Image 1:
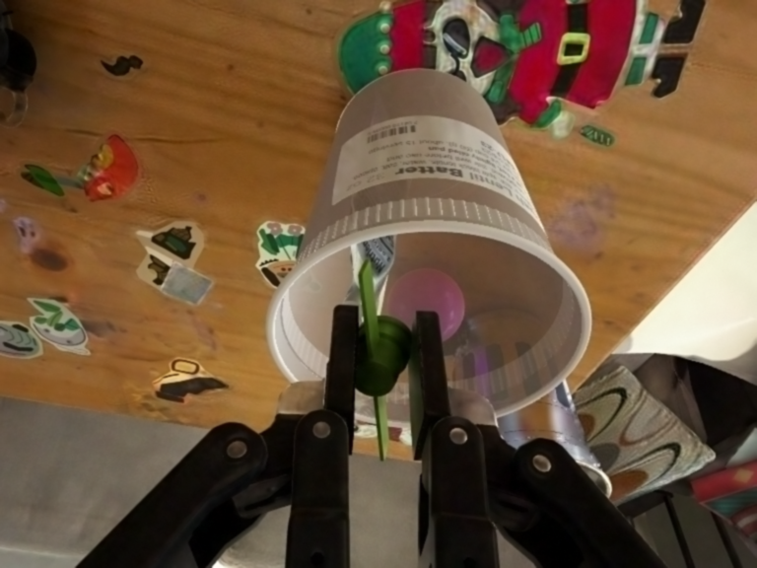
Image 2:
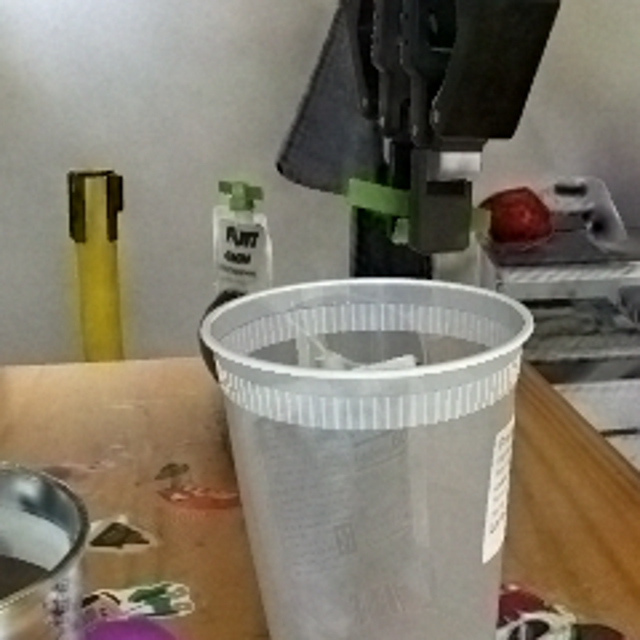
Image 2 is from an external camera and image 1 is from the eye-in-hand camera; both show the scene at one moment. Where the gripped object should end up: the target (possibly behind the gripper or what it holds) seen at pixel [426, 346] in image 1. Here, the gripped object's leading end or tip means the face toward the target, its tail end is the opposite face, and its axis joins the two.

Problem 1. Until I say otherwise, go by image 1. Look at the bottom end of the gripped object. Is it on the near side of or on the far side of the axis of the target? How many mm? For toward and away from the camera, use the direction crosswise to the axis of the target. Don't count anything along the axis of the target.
Near side, 28.7 mm
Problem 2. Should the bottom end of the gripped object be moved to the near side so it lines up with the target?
No
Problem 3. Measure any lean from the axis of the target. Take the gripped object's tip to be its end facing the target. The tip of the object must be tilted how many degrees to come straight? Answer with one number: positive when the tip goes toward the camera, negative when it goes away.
+16°
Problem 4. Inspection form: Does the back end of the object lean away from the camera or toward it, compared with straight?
The back end leans 16° toward the camera.
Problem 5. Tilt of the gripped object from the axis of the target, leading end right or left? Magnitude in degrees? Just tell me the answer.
Right, 9°
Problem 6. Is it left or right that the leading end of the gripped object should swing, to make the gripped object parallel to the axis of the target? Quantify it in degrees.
Left, 9°
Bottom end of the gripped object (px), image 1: (385, 339)
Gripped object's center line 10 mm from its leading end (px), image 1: (379, 358)
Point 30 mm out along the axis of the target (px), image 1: (429, 418)
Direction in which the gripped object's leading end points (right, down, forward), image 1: [0.19, -0.48, 0.85]
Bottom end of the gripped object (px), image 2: (416, 245)
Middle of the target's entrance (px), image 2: (367, 317)
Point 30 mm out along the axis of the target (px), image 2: (364, 233)
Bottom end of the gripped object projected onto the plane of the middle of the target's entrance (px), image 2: (417, 297)
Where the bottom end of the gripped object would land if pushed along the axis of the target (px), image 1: (385, 292)
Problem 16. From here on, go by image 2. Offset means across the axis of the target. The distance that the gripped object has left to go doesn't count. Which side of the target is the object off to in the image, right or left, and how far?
Right, 18.5 mm
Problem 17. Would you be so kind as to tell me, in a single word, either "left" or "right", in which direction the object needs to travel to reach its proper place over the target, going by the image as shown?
left
